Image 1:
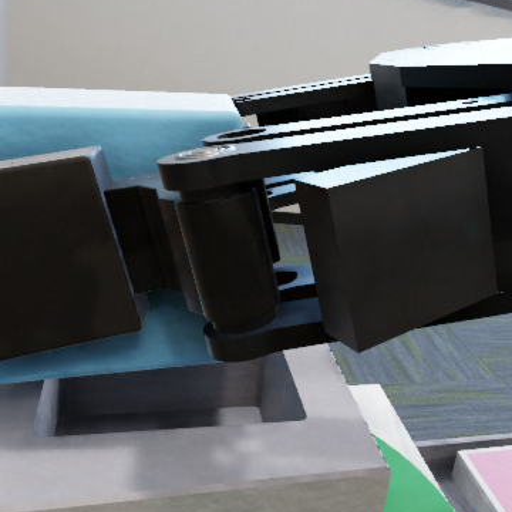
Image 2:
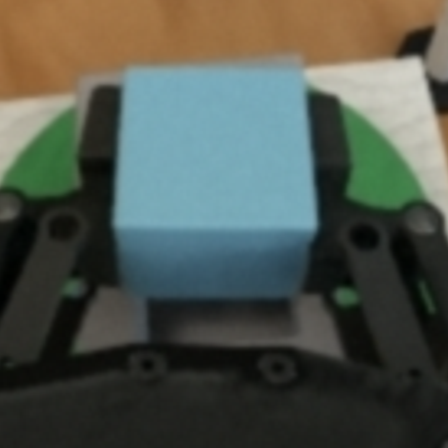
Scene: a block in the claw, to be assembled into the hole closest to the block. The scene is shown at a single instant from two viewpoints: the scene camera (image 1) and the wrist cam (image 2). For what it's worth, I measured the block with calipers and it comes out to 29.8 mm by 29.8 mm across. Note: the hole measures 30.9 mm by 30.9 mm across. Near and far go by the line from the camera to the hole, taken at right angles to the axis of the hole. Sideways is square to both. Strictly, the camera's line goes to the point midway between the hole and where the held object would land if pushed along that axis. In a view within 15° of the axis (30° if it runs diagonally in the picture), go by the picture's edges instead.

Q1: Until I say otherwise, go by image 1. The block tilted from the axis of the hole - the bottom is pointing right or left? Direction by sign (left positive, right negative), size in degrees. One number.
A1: -7

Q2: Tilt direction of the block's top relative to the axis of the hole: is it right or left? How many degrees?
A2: 7 degrees left

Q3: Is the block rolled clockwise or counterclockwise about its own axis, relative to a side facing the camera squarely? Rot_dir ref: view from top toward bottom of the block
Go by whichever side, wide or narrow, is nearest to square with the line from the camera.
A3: Clockwise

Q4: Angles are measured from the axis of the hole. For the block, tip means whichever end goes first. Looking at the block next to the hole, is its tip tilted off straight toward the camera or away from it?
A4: Its tip is tilted off toward the camera.

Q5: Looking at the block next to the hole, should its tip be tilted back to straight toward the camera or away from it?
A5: Its tip should be tilted back away from the camera.

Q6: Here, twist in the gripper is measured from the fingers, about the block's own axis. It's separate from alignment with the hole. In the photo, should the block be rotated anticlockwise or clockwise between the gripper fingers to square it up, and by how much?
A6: It should be rotated 2° clockwise between the fingers.

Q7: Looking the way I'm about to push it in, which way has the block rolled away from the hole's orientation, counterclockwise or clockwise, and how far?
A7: Clockwise, 4°.

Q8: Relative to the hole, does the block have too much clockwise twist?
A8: Yes.

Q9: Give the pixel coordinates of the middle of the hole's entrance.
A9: [176, 363]

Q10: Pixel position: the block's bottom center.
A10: [127, 326]

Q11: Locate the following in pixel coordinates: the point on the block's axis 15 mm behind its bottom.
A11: [117, 217]

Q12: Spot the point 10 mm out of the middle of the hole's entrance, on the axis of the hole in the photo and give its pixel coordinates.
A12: [181, 299]

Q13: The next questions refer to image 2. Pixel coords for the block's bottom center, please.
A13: [210, 226]

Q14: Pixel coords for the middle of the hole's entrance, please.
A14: [212, 266]

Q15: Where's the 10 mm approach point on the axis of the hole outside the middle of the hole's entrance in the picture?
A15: [209, 252]

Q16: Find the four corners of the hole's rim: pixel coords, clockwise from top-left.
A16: [129, 199], [282, 184], [301, 336], [137, 351]

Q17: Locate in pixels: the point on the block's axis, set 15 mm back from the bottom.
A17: [212, 187]

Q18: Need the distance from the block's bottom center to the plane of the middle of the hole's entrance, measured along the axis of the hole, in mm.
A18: 5.7

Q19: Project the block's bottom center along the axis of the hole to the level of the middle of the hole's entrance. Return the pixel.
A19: [211, 235]

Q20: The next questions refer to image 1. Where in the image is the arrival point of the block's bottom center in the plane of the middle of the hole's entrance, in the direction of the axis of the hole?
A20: [125, 363]
